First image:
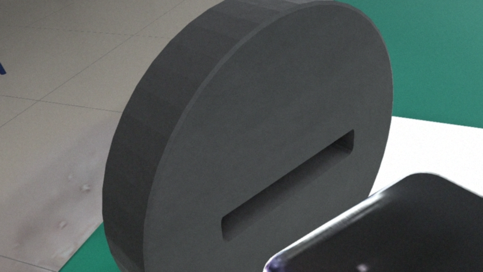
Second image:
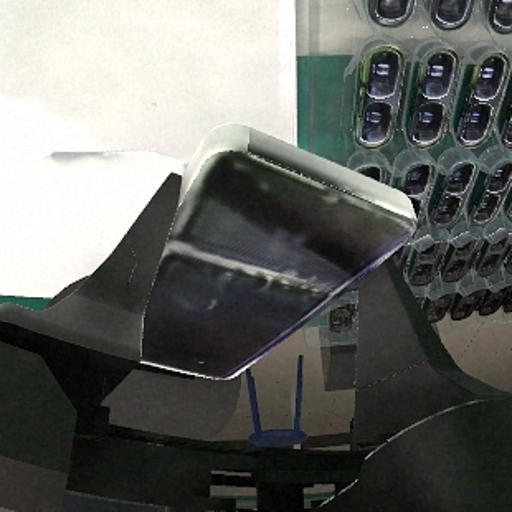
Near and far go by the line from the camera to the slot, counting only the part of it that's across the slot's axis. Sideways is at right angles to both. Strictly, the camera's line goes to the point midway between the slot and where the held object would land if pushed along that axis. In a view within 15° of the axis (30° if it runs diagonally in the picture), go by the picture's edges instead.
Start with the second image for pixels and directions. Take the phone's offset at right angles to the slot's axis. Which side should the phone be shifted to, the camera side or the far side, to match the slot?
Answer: The far side, 7.1 mm.
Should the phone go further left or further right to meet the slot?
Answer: left
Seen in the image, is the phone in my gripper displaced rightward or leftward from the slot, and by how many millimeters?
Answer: Rightward, 17.6 mm
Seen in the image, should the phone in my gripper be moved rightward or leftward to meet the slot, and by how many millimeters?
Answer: Leftward, 17.6 mm
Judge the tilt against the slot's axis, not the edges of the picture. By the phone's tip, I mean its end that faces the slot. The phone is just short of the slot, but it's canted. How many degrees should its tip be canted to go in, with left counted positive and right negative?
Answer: -7°
